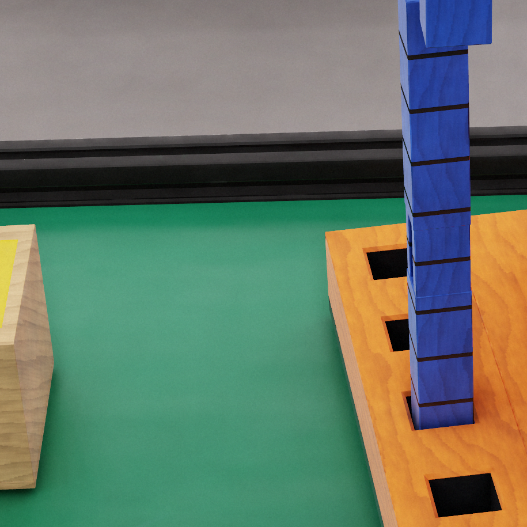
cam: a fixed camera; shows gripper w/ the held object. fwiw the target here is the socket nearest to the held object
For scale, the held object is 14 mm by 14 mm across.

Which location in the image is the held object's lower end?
[455, 32]

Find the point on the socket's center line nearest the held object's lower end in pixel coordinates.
[456, 38]

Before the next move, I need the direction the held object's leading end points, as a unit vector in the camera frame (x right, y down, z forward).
[0.06, 0.83, 0.56]

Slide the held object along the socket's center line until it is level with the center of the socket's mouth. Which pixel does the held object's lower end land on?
[463, 484]

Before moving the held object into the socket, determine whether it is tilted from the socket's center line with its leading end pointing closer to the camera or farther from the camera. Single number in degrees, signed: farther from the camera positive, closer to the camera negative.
0

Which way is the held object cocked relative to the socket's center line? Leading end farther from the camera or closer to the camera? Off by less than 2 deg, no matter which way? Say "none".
none

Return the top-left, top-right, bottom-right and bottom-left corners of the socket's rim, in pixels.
[426, 475], [491, 468], [504, 508], [437, 516]

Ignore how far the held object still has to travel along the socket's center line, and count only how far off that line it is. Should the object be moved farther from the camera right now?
No

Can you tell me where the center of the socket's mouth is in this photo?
[464, 491]

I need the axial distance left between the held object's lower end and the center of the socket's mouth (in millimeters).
123

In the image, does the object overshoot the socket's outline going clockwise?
Yes.

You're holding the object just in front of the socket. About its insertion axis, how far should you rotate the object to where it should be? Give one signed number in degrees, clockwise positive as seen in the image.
-4°

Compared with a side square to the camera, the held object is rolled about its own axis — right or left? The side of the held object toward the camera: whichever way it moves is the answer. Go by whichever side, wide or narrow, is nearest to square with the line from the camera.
Right
